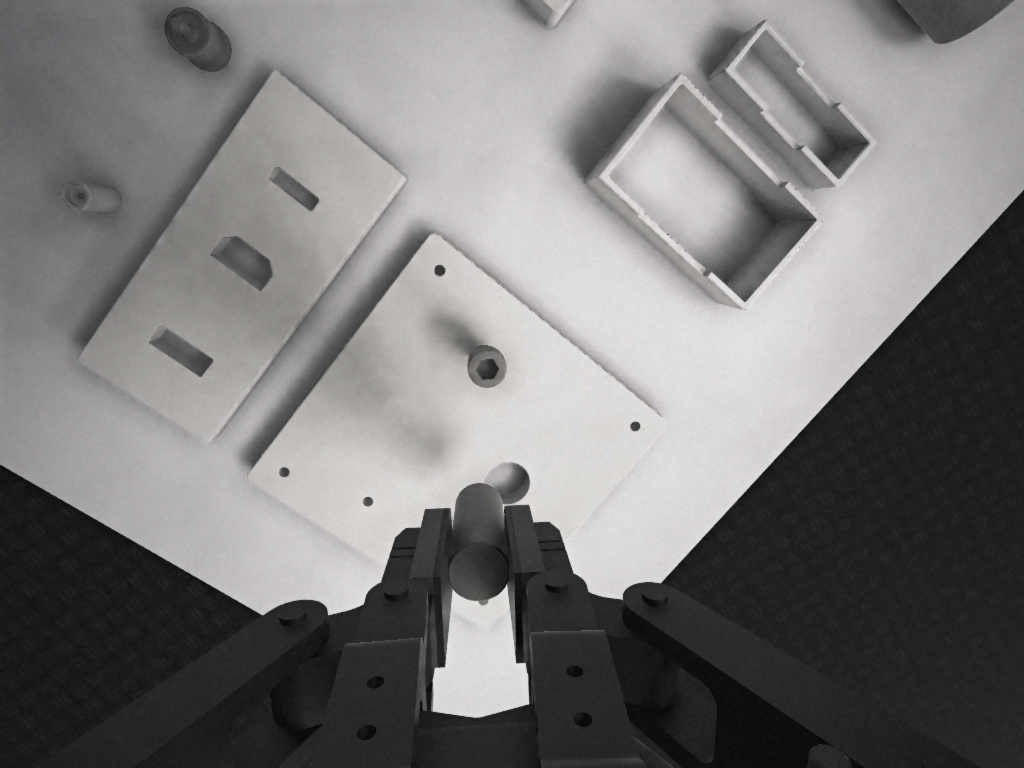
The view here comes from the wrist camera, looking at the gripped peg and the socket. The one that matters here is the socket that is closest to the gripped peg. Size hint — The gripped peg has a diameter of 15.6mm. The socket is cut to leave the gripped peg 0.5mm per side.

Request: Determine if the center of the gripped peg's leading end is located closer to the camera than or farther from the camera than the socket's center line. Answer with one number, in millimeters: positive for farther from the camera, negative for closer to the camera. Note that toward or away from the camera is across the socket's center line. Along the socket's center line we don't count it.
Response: -4
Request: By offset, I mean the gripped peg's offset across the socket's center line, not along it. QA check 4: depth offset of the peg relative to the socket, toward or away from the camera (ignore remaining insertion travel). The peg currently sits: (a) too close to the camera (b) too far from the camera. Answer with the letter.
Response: a
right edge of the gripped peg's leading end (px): [502, 501]
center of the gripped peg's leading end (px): [479, 505]
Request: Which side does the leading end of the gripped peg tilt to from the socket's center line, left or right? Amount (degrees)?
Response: right, 1 degree
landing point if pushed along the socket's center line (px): [476, 478]
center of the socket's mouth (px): [507, 483]
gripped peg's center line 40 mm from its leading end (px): [478, 556]
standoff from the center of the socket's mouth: 22 mm
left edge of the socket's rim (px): [484, 487]
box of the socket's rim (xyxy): [484, 462, 529, 504]
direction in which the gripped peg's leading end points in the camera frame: [-0.06, -0.13, 0.99]
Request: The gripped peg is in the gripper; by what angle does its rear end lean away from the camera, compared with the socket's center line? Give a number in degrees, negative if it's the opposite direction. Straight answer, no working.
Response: -7
